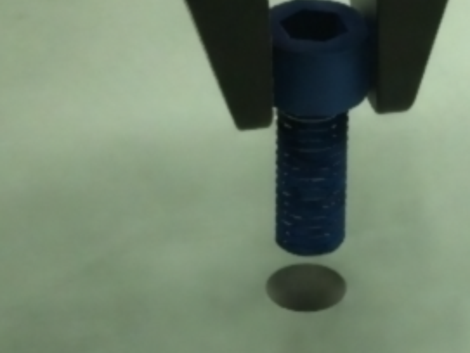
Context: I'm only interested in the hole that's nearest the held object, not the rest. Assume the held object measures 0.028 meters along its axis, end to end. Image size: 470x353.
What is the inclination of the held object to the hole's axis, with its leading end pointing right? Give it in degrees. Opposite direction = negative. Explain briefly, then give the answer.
Leading end at (310, 239)
20 mm back along its center line: (313, 87)
If it were straight, that would be at (310, 91)
The difference has a component of 2.7 px right
At about 9.21 px/mm, that's 2.7 / 9.21 = 0.3 mm
Its top leans asin(0.3 / 20) = 1° that way, so its leading end points left
=> -1
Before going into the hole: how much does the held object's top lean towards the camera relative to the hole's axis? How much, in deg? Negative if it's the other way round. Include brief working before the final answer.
If it were straight, the held object would be seen about 54° from end-on
It's seen about 56° from end-on
Its top leans 56 - 54 = 2° away from the camera, so its leading end points towards the camera
=> -2
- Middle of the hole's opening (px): (306, 286)
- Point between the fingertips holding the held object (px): (326, 105)
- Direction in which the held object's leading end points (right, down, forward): [-0.07, 0.78, 0.62]
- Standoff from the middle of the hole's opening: 4.1 mm
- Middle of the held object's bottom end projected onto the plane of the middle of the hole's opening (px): (310, 268)
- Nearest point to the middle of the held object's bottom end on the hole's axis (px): (306, 257)
